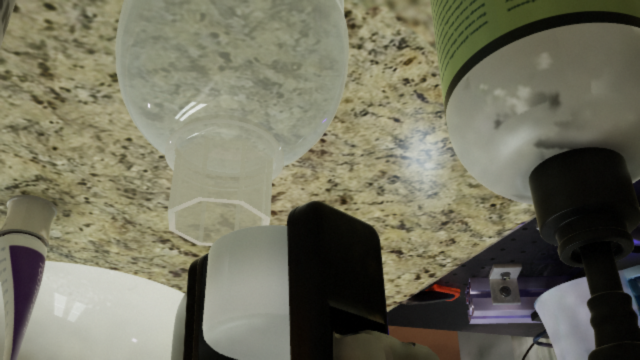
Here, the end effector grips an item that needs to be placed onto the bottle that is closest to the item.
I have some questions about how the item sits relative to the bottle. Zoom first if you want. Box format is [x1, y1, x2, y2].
[150, 30, 480, 360]
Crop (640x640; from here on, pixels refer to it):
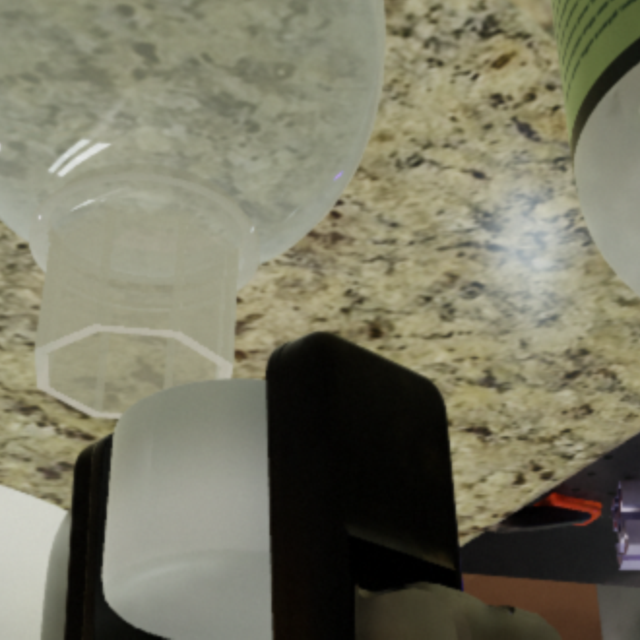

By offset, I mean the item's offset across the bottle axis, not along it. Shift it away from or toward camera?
Away

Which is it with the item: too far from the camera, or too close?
Too close to the camera, 2 mm.

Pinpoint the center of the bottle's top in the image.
(132, 376)

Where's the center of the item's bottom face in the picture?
(246, 441)

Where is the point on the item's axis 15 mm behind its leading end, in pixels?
(241, 571)

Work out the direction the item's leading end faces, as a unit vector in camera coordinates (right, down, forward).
[0.00, -0.84, 0.55]

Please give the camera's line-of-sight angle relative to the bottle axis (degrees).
62°

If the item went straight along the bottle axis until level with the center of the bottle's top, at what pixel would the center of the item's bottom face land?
(249, 373)

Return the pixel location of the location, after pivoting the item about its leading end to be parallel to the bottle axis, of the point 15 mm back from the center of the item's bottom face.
(241, 571)
